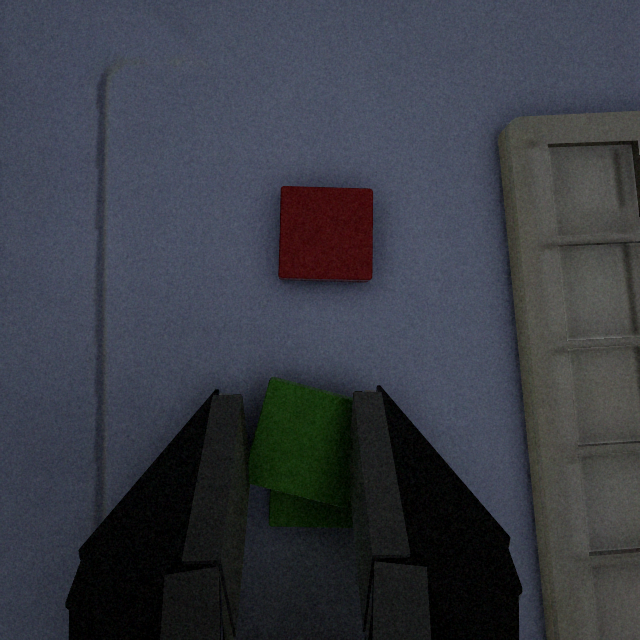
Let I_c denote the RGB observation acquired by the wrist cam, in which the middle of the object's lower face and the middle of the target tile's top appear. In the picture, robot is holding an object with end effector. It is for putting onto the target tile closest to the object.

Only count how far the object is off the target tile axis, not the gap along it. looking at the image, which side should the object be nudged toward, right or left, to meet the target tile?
right
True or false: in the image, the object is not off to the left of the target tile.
False
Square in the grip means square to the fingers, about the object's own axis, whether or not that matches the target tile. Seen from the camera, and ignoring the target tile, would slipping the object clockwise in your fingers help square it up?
No
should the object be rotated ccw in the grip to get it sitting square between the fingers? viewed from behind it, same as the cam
yes
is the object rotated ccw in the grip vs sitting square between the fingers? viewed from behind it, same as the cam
no
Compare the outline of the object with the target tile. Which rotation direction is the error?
Clockwise
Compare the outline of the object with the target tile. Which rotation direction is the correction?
Counterclockwise
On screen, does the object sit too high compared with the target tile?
Yes
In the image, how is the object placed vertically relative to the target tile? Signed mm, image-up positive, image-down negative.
+13 mm
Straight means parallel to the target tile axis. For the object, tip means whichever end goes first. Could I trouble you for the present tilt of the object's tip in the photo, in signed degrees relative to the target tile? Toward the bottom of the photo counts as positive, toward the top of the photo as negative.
-13°
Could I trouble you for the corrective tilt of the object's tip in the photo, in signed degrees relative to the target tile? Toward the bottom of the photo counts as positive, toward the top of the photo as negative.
+13°
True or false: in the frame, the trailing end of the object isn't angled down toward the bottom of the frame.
False
